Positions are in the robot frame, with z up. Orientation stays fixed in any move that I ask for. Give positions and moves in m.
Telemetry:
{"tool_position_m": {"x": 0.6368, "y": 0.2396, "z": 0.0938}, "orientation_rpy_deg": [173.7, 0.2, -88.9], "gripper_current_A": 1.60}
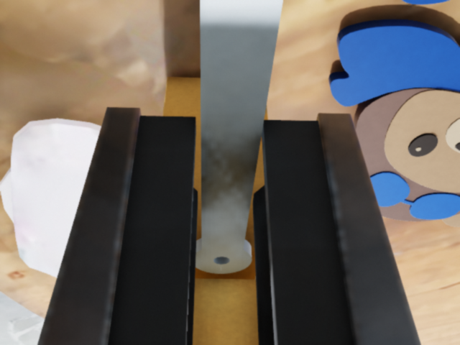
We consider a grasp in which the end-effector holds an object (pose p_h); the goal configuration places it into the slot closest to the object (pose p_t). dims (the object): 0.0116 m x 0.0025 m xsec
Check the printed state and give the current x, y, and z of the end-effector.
{"x": 0.6368, "y": 0.2396, "z": 0.0938}
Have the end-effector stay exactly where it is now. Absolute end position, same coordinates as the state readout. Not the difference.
{"x": 0.6368, "y": 0.2396, "z": 0.0938}
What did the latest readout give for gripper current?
1.60 A
